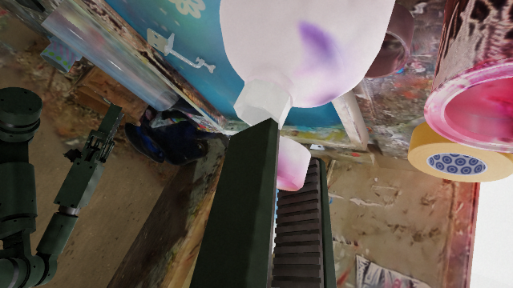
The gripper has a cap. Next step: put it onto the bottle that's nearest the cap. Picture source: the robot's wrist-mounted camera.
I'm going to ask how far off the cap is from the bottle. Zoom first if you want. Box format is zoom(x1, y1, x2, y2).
zoom(190, 70, 370, 250)
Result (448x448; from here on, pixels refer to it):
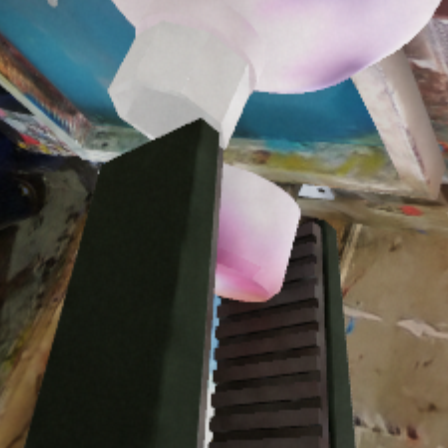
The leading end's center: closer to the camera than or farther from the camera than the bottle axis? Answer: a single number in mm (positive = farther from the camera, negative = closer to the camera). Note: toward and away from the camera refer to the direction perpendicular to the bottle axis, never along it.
+10
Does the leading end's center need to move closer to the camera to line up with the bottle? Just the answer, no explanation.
yes
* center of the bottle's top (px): (166,119)
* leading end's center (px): (229,196)
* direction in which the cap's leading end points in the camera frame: [0.32, -0.88, 0.34]
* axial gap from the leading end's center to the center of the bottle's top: 4 mm
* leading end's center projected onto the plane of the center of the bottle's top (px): (237,176)
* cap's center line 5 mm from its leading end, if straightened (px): (219,219)
